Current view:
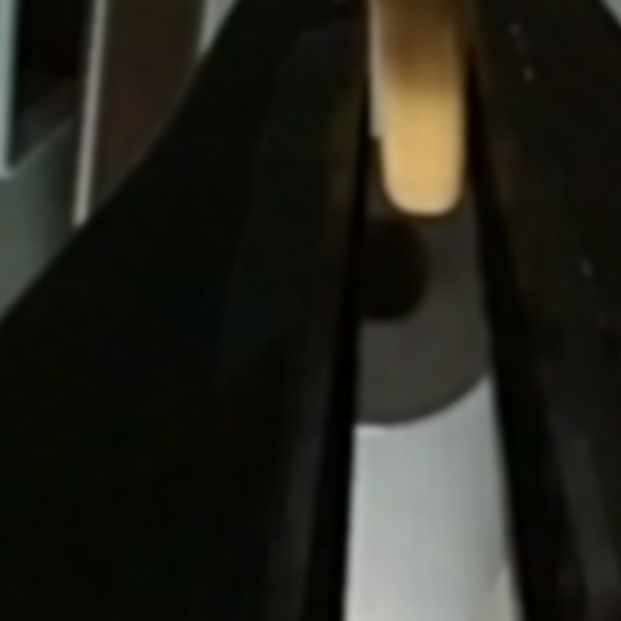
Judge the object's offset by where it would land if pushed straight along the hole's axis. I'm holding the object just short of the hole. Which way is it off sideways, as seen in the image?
Right.
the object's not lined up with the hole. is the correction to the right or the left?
to the left
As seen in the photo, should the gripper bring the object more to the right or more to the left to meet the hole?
It should bring it more to the left.
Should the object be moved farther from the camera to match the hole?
No
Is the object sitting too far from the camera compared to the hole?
Yes
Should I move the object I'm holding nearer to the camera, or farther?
I should move it nearer.
